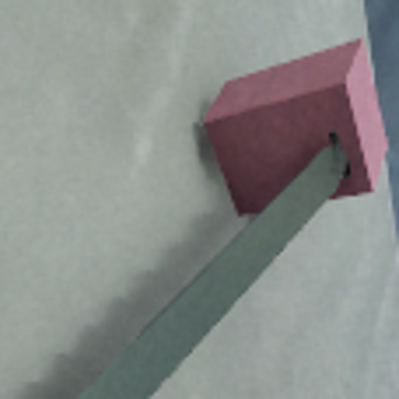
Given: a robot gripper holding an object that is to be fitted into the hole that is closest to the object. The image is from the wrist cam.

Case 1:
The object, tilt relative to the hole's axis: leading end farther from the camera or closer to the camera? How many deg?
7° farther
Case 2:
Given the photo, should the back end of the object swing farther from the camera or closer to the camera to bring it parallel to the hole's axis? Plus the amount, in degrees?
7° farther
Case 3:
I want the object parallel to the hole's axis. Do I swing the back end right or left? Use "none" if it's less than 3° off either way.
Right
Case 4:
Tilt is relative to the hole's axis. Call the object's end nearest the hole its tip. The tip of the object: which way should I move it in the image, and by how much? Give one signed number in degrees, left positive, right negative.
11°
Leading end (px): [339, 160]
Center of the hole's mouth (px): [340, 154]
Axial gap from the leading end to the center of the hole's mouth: 3 mm
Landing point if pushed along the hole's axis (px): [341, 155]
